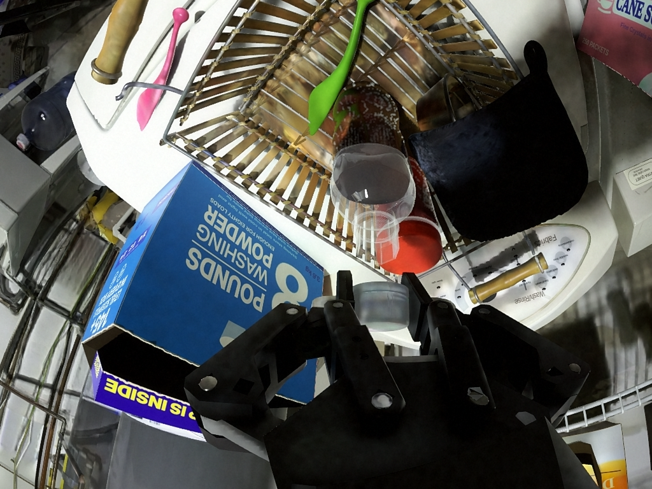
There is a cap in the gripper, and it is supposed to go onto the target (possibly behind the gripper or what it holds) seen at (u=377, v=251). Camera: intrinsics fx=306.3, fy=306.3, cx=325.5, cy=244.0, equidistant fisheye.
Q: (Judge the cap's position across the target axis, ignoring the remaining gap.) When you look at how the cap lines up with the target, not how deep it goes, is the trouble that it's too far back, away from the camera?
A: No

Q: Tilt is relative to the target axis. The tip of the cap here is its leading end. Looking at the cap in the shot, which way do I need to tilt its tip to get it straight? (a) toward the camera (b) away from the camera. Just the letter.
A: b

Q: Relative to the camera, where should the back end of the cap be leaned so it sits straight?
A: Toward the camera

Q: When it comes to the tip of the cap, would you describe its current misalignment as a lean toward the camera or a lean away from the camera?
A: Toward
